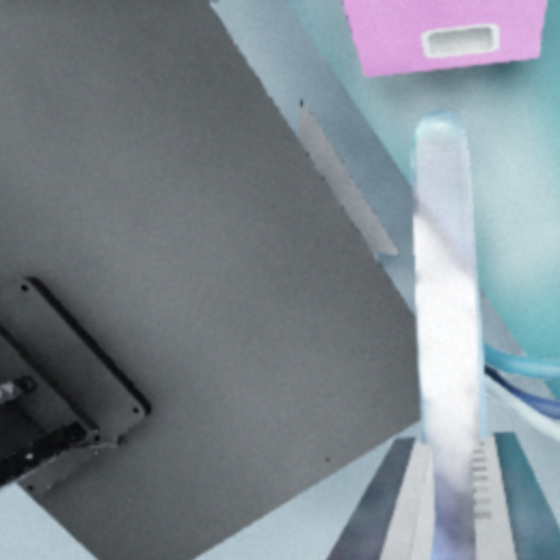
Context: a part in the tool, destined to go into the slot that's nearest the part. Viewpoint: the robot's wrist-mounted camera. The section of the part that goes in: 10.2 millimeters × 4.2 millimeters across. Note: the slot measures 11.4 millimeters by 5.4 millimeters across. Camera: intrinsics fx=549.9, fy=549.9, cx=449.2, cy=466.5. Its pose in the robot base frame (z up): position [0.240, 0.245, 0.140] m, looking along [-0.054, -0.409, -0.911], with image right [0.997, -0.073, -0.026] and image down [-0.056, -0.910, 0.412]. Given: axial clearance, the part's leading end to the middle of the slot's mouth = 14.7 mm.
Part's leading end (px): [437, 116]
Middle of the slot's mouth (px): [460, 41]
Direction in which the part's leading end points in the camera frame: [-0.06, -1.00, 0.00]
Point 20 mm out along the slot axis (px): [468, 154]
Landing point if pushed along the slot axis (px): [431, 30]
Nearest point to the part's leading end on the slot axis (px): [466, 124]

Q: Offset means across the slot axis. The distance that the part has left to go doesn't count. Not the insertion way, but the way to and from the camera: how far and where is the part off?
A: 3 mm too close to the camera

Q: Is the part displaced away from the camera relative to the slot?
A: No

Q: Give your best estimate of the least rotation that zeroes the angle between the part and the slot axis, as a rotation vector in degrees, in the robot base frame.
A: [1, 0, 1]

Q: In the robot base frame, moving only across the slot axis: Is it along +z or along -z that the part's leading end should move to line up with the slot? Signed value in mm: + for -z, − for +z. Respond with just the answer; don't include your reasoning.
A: 3

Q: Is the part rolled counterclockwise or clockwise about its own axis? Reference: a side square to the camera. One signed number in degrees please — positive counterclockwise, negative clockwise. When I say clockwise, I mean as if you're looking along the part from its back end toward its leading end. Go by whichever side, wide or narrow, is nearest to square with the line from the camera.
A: 11

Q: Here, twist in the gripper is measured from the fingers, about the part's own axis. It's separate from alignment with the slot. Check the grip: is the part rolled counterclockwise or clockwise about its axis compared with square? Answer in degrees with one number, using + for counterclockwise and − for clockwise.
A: 10

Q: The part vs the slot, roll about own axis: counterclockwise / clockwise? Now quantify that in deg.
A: Counterclockwise, 9°

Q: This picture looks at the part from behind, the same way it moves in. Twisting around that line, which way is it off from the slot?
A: Counterclockwise.

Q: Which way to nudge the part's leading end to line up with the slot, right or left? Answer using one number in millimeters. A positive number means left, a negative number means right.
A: -5

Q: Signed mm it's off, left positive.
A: 5 mm
